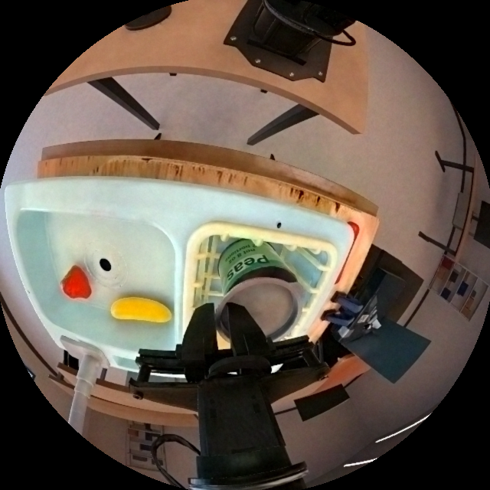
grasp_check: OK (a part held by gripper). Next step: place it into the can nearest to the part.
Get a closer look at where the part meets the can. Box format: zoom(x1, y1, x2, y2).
zoom(160, 210, 340, 390)
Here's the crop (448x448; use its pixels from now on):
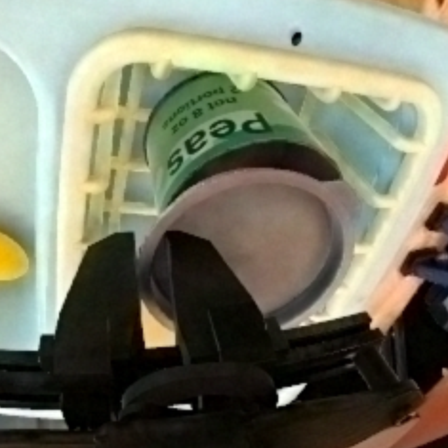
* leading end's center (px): (243, 251)
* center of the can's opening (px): (257, 221)
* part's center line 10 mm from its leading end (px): (251, 271)
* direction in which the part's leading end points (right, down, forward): [-0.17, -0.25, 0.95]
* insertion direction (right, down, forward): [-0.21, -0.40, 0.89]
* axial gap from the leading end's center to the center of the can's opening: 10.4 mm
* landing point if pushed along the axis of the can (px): (234, 229)
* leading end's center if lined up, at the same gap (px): (267, 242)

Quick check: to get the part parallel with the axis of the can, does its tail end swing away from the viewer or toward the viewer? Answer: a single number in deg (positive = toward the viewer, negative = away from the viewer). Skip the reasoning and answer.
-9
